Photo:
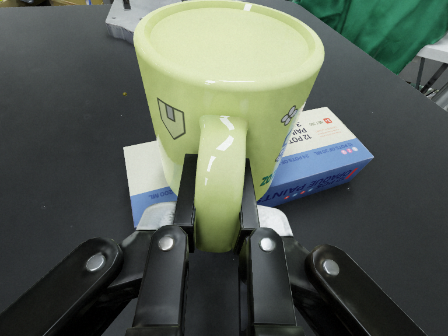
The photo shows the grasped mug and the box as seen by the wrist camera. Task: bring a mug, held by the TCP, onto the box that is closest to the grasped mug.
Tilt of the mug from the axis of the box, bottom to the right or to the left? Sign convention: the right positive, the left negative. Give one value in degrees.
0

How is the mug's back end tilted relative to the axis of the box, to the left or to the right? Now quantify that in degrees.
0 degrees

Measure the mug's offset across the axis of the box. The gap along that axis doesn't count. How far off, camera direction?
20.4 mm too close to the camera.

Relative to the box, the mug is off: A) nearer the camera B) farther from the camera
A
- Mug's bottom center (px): (219, 163)
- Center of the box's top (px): (254, 151)
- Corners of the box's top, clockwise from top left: (122, 146), (327, 105), (376, 156), (133, 228)
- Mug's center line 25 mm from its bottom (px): (221, 141)
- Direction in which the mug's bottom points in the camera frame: [-0.07, 0.60, 0.80]
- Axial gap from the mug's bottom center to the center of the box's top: 1.3 mm
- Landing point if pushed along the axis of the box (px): (219, 164)
